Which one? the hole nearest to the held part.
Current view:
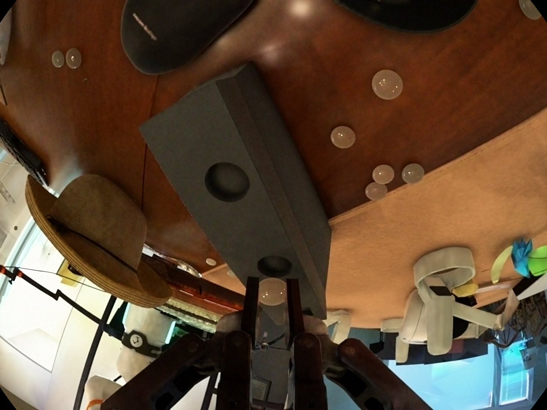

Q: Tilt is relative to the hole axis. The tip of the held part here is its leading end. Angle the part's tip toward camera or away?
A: toward
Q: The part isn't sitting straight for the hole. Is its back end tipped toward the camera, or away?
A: Toward
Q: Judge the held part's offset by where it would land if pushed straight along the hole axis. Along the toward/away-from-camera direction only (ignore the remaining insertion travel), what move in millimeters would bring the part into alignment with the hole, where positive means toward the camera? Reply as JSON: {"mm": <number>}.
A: {"mm": 4.0}
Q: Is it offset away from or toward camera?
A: Away
